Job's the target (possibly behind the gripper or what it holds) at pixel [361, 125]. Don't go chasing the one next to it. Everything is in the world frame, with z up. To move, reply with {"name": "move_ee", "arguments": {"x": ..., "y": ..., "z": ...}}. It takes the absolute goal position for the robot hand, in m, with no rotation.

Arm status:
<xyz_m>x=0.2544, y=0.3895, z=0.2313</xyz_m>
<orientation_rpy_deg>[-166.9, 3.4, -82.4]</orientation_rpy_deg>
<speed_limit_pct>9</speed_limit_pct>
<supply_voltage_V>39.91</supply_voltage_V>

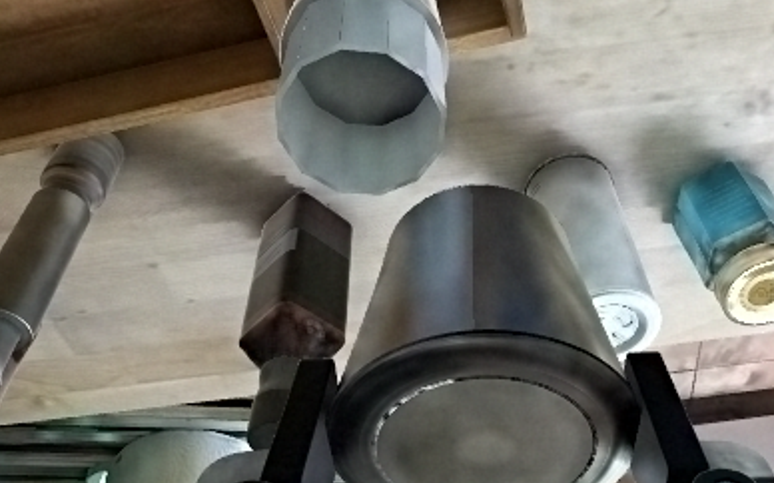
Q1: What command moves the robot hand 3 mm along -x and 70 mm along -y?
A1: {"name": "move_ee", "arguments": {"x": 0.2514, "y": 0.3195, "z": 0.2313}}
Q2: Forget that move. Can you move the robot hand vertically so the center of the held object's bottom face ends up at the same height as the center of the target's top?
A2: {"name": "move_ee", "arguments": {"x": 0.2544, "y": 0.3895, "z": 0.2113}}
